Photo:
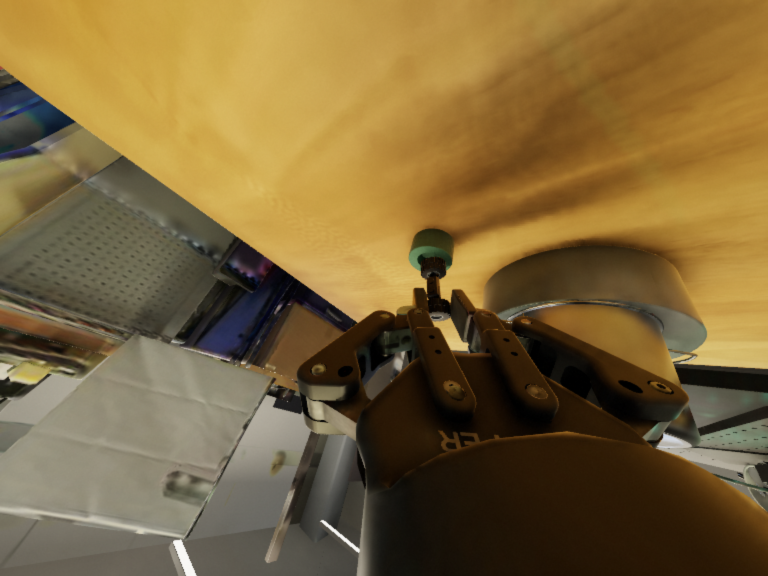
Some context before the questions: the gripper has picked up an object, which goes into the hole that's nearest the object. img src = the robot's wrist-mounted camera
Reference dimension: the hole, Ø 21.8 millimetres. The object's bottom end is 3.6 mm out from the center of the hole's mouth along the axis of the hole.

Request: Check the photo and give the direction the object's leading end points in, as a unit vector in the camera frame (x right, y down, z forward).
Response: [0.05, -0.88, 0.48]

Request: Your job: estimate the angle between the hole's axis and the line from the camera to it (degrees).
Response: 51°

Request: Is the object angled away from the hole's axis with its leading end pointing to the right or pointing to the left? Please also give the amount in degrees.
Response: left, 12°

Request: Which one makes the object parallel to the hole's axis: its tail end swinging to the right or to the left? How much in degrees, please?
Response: left, 12°

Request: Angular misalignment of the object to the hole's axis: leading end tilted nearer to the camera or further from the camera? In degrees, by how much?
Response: nearer, 3°

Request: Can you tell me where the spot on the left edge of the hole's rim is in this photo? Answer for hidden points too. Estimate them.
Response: (417, 259)

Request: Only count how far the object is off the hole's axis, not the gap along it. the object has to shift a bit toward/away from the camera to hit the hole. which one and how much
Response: away, 2.2 mm

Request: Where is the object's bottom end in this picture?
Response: (432, 263)

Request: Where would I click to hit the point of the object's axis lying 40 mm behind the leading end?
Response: (435, 306)

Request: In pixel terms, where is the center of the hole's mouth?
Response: (429, 261)

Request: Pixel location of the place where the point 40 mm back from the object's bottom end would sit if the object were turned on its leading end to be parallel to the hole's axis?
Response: (425, 304)

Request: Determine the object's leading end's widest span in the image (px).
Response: 25 px

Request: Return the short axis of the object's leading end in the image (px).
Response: 14 px

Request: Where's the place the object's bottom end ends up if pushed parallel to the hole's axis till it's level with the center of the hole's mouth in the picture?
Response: (433, 260)
